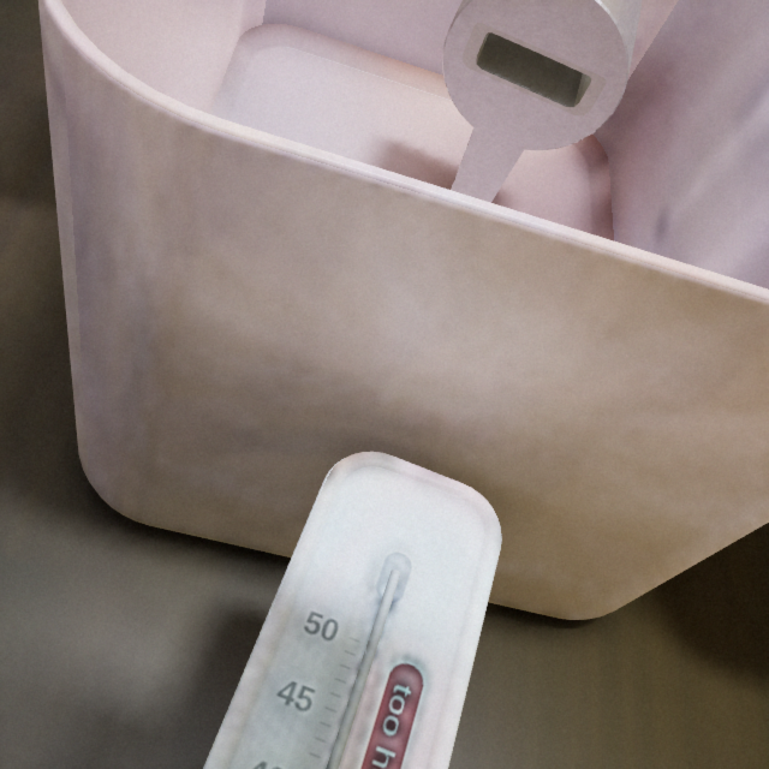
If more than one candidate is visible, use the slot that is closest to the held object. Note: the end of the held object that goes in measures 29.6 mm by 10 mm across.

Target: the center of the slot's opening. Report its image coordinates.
(532, 71)

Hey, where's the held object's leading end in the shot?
(421, 481)

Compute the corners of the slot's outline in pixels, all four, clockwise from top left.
(487, 30), (593, 77), (574, 110), (472, 65)

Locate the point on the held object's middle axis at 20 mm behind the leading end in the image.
(386, 587)

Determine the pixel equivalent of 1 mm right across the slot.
3.8

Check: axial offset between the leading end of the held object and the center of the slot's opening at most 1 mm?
No

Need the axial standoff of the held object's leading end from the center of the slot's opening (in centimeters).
13.28

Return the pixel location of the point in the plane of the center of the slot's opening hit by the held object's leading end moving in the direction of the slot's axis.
(548, 67)

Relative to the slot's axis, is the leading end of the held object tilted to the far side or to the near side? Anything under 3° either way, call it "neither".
neither

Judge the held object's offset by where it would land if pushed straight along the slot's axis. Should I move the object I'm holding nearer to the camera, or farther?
I should move it farther.

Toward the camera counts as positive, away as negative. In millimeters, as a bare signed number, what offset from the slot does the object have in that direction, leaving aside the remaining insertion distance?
2.3

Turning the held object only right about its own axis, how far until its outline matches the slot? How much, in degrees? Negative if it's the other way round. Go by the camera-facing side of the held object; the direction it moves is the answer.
3

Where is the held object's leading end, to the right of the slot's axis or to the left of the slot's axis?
Right

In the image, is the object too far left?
No

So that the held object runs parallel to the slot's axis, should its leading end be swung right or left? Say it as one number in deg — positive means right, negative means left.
-1

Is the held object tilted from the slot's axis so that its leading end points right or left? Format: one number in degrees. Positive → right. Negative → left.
1

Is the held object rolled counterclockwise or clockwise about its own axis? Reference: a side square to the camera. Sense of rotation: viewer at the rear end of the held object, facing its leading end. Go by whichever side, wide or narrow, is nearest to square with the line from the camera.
Clockwise
